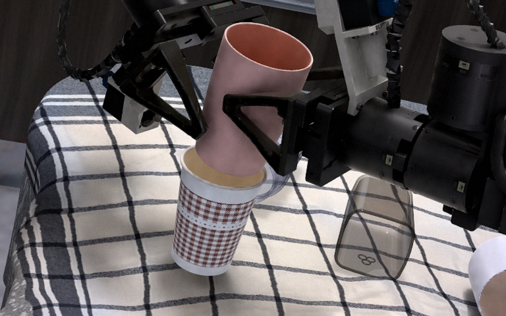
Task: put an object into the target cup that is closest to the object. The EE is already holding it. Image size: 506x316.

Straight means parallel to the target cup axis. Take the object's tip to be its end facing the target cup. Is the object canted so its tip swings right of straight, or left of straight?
Left

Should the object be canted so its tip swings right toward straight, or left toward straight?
Right

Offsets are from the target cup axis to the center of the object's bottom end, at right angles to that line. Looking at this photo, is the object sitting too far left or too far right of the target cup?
It's sitting too far right.

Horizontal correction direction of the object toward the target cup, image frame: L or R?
L

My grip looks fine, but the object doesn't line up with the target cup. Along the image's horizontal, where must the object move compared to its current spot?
To the left of it.

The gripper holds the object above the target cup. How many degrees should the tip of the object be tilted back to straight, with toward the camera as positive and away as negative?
+3°

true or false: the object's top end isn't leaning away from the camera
true

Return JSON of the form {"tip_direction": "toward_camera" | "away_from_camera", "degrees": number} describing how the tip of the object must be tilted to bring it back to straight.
{"tip_direction": "toward_camera", "degrees": 3}
